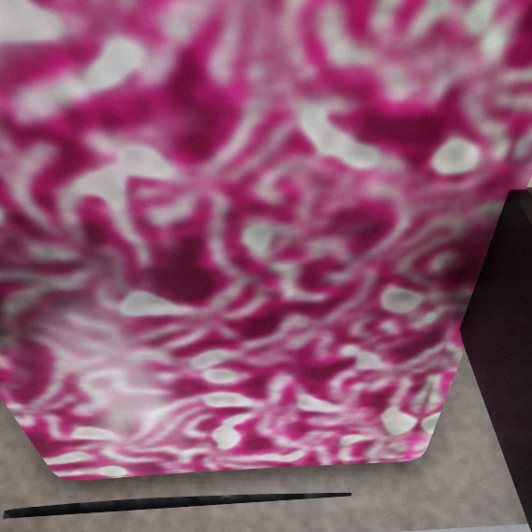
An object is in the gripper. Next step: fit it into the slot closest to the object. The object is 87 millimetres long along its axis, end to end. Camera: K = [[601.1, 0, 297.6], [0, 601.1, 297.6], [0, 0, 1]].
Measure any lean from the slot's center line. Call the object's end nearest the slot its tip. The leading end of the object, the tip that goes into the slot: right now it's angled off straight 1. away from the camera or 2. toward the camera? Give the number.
2
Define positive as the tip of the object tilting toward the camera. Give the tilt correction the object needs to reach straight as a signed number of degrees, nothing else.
-3
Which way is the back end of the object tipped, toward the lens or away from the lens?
Away from the lens
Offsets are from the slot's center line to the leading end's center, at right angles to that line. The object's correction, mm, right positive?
-11.0 mm
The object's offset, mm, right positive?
11.0 mm
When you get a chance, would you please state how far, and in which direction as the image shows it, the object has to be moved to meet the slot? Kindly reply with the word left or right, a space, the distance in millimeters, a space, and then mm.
left 11.0 mm
